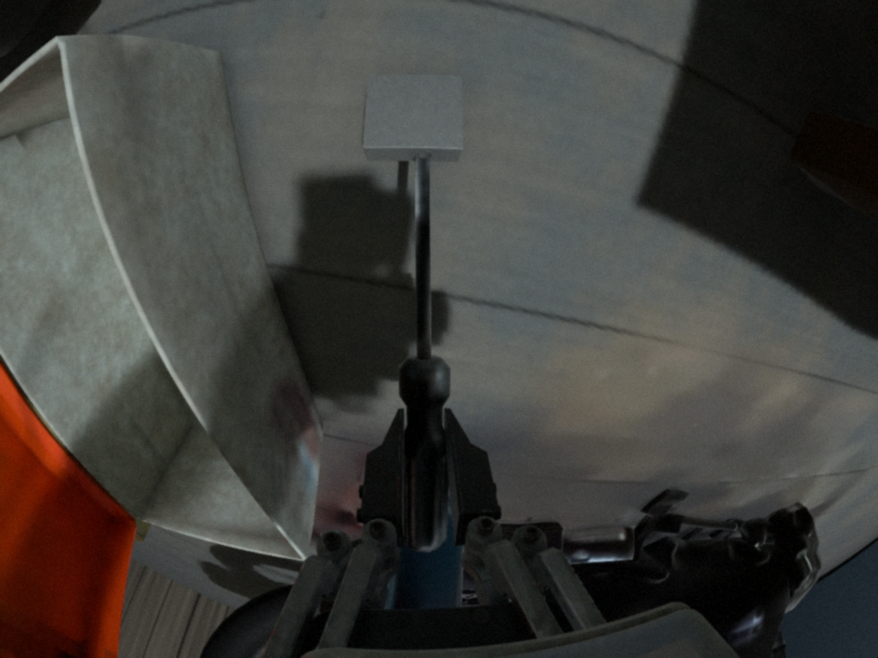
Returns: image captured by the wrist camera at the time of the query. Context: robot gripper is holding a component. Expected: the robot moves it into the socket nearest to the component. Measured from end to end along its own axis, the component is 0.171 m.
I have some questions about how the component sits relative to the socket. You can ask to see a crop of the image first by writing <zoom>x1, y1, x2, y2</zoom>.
<zoom>360, 130, 460, 230</zoom>
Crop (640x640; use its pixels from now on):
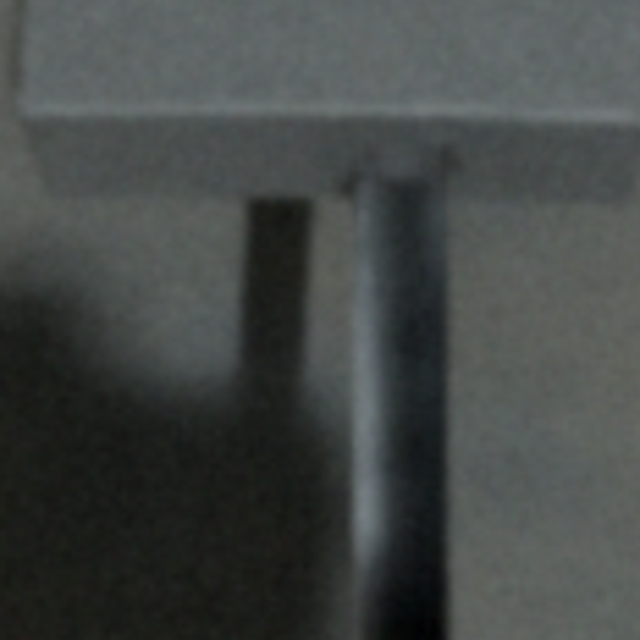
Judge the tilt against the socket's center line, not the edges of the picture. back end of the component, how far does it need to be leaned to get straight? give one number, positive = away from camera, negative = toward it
-4°
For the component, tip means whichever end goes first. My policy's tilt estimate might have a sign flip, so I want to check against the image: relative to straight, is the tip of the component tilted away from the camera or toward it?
The tip is tilted toward the camera.
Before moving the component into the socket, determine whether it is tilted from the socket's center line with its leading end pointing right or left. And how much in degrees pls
0 deg
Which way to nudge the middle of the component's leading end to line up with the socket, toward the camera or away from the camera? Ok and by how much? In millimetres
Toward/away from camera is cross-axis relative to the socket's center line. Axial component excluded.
away, 2.1 mm
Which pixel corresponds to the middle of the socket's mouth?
(404, 162)
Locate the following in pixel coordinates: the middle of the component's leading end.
(402, 180)
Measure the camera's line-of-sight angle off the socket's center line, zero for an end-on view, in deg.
69 deg
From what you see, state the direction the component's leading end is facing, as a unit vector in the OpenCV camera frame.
[0.01, -0.99, -0.15]
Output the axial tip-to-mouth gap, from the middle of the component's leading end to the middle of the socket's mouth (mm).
2.0 mm
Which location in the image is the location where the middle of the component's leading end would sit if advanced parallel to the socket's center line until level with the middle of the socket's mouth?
(403, 150)
